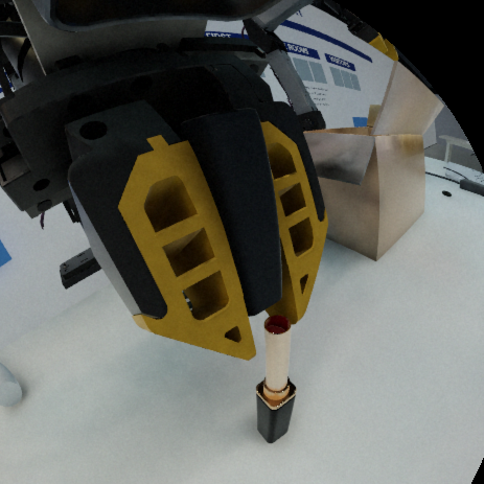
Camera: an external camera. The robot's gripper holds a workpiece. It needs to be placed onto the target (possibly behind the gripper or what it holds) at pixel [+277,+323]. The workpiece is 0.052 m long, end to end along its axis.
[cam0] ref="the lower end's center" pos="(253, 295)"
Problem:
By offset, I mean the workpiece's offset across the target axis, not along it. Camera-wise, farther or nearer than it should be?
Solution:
Farther
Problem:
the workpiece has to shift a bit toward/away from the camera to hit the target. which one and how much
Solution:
toward, 3.2 mm
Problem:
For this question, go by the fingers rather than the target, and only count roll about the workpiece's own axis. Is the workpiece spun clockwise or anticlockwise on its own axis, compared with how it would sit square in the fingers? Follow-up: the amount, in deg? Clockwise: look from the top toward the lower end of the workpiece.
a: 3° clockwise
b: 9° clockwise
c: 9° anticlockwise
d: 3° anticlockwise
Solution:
a
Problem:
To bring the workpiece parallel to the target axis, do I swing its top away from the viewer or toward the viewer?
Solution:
Away
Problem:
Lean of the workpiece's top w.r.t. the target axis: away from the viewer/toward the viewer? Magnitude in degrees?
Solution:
2° toward
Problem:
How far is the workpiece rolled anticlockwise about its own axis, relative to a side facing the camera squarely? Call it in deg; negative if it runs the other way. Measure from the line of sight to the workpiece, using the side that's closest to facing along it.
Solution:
36
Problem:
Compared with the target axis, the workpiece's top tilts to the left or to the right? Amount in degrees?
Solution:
1° right
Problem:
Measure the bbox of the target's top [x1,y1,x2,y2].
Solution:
[263, 314, 291, 334]
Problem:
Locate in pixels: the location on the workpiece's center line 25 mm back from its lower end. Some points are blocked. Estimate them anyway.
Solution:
(242, 220)
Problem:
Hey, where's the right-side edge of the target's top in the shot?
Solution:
(291, 322)
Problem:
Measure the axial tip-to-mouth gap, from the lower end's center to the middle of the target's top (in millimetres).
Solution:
9.7
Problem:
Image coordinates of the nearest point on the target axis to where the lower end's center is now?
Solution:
(276, 300)
